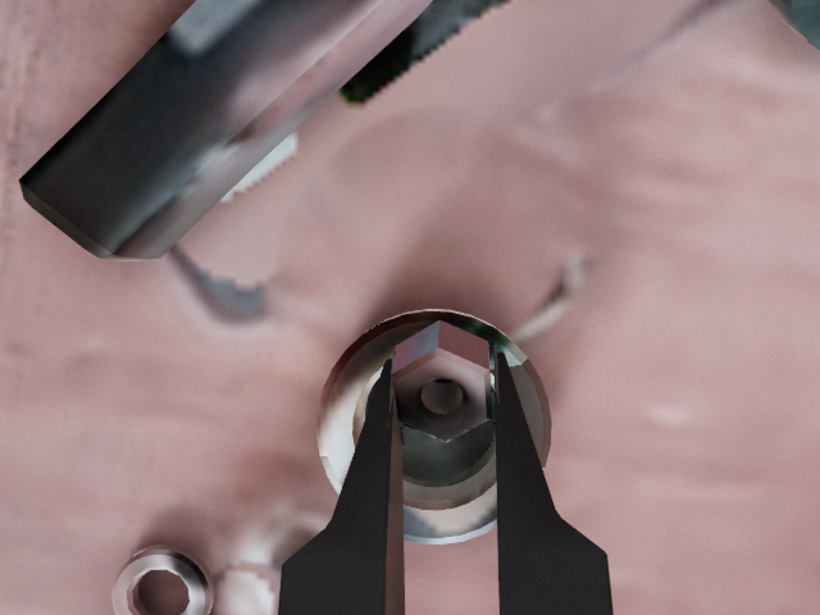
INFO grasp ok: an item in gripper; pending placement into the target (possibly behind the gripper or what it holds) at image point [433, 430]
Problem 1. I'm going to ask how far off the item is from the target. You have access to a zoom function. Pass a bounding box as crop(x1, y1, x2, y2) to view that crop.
crop(180, 120, 670, 610)
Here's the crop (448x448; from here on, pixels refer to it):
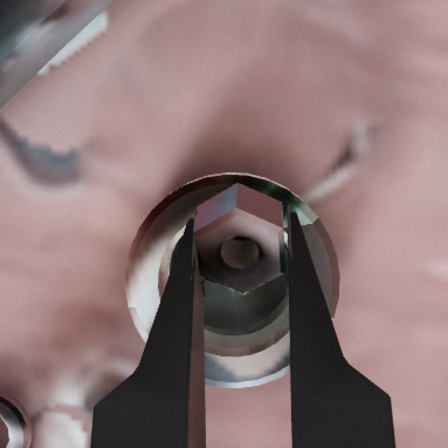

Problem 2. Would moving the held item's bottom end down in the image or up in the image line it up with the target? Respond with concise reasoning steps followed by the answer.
Leading end at (241, 223), target at (232, 283)
Gap along the axis ≈ 6.4 mm
Pushed straight in, it lands at (241, 219)
Its miss has a component of 64.2 px up in the image
Scale that way ≈ 5.71 px/mm
Offset = 64.2 / 5.71 = 11.2 mm
So: Down

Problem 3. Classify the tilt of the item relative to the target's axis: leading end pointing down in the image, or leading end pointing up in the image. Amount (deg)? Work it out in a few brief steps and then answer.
Leading end at (241, 223)
10 mm back along its center line: (239, 255)
If it were straight, that would be at (240, 230)
The difference has a component of 26.0 px down in the image
At about 6.47 px/mm, that's 26.0 / 6.47 = 4.0 mm
Its back end leans asin(4.0 / 10) = 24° that way, so its leading end points up in the image
So: 24° up

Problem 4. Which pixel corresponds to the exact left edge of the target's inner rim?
(159, 282)

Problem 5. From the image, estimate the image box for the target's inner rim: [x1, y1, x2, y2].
[160, 210, 304, 354]

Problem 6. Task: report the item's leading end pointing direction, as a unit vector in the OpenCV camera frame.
[0.06, -0.44, 0.90]
